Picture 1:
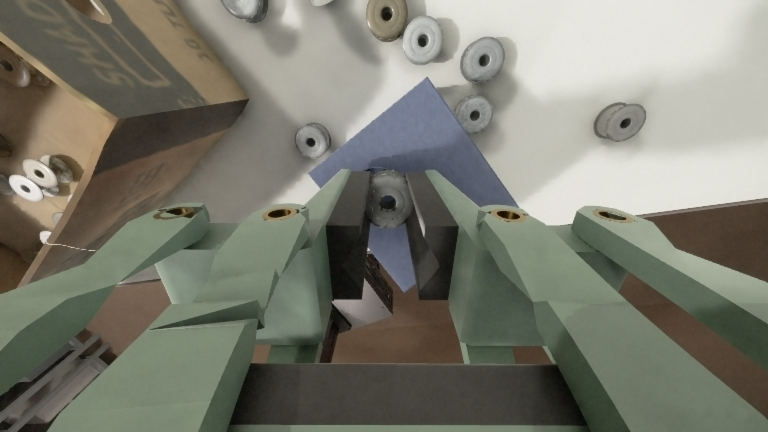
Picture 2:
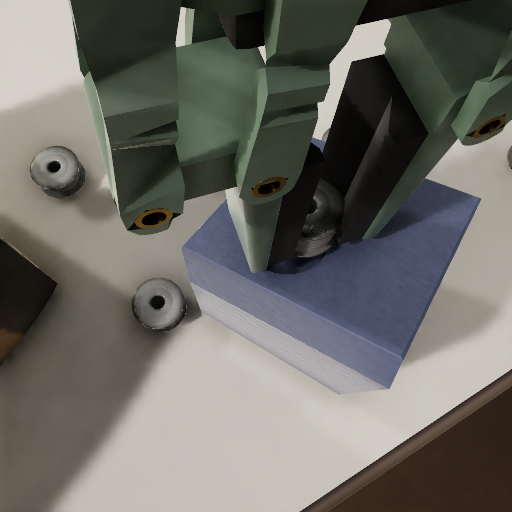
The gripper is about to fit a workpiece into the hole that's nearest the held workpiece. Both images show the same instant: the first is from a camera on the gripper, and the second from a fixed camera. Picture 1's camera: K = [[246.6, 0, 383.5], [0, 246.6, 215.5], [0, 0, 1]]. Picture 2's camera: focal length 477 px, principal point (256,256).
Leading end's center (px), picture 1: (387,195)
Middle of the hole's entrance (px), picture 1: (376,195)
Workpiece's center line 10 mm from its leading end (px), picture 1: (388,201)
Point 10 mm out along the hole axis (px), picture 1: (376,196)
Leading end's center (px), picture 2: (302,225)
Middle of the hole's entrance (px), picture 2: (286,240)
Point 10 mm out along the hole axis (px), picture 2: (287,218)
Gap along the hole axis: 4.5 mm
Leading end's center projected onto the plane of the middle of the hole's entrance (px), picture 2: (301,235)
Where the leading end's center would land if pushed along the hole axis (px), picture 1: (387,194)
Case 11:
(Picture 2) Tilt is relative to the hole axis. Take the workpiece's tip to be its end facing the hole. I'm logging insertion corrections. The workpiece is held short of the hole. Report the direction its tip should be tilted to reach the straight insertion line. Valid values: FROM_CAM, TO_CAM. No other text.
TO_CAM
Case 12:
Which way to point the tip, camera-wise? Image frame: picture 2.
Toward the camera.
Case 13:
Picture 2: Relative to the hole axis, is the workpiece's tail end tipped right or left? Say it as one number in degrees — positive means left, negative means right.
-4
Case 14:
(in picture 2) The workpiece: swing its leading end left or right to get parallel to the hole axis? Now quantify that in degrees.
4° right
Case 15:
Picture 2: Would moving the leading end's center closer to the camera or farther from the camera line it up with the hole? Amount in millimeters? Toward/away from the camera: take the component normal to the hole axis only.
2.3 mm closer
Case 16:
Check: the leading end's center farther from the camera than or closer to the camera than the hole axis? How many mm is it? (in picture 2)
2.3 mm farther
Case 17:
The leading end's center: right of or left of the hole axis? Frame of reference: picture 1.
Right
